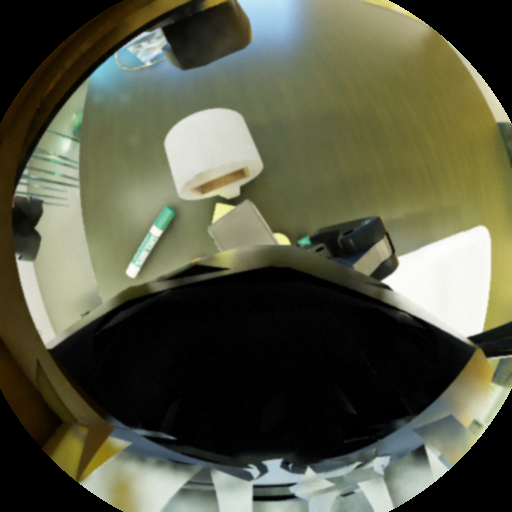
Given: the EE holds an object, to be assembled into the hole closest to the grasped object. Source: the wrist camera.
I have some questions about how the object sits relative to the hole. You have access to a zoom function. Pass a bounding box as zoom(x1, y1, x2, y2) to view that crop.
zoom(160, 140, 280, 260)
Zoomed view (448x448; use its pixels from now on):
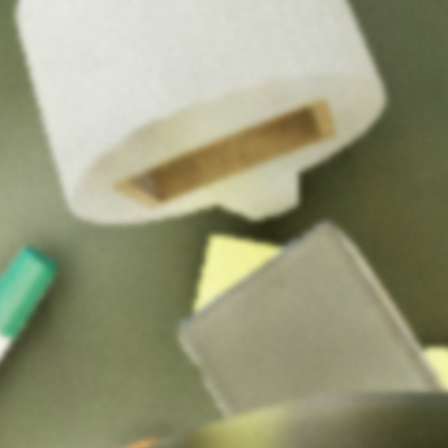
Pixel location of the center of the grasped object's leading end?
(265, 281)
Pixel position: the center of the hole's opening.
(230, 157)
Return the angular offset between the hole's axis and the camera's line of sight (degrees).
72
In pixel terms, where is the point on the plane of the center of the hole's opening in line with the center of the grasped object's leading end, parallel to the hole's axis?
(224, 166)
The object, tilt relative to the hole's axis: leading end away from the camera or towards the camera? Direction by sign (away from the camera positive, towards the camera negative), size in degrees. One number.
10
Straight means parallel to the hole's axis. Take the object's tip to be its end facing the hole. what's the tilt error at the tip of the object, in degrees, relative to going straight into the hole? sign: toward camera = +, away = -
-10°
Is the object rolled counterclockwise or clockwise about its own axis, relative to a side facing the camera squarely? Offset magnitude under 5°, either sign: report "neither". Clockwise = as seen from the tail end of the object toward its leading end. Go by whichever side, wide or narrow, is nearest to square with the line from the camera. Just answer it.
Counterclockwise
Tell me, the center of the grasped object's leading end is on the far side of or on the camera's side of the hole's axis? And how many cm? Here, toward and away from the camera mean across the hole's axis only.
Can't tell exactly from this view: probably between 0.20 cm to the far side and 1.50 cm to the far side. I'd look again from closer, or from another side.
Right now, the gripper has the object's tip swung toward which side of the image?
Left
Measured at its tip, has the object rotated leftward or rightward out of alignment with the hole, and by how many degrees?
Leftward, 12°
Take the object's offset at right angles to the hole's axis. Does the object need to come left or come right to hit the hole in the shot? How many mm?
Right, 2.2 mm
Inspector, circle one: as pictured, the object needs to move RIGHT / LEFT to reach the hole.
Right
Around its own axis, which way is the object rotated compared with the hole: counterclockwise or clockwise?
Counterclockwise
